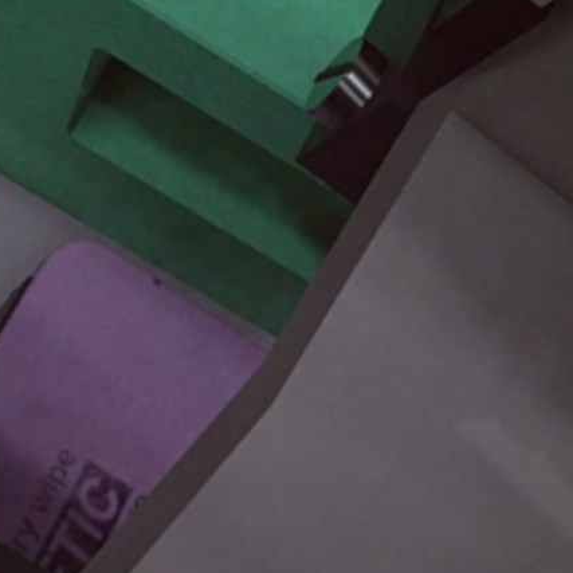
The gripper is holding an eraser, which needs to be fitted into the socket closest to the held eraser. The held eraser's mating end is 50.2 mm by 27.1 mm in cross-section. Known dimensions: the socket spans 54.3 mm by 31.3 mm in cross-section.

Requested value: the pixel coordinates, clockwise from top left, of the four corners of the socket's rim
[95, 44], [418, 243], [332, 294], [62, 132]
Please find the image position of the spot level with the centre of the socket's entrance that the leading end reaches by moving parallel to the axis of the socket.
[209, 239]
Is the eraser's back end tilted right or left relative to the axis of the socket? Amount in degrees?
Right, 0.2°
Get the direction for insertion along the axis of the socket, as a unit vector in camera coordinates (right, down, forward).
[0.45, -0.83, 0.32]
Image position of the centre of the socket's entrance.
[226, 183]
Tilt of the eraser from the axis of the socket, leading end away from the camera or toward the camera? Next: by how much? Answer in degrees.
Away, 3.4°
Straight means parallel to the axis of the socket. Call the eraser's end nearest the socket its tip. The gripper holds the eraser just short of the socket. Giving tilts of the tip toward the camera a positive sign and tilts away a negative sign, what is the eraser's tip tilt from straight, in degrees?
-3.4°
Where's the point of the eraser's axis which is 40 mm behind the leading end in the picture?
[58, 521]
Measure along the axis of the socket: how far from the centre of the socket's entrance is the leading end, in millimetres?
16.0 mm
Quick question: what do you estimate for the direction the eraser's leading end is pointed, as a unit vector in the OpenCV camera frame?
[0.43, -0.82, 0.38]
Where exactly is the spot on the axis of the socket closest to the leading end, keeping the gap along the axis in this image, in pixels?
[181, 267]
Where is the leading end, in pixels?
[169, 314]
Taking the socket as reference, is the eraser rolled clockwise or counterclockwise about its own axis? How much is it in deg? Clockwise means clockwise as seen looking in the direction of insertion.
Clockwise, 7.2°
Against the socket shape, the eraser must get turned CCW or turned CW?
CCW
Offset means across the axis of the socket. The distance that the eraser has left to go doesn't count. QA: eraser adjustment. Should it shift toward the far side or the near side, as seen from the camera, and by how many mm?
Near side, 22.9 mm
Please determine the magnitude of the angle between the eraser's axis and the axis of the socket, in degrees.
3.4°
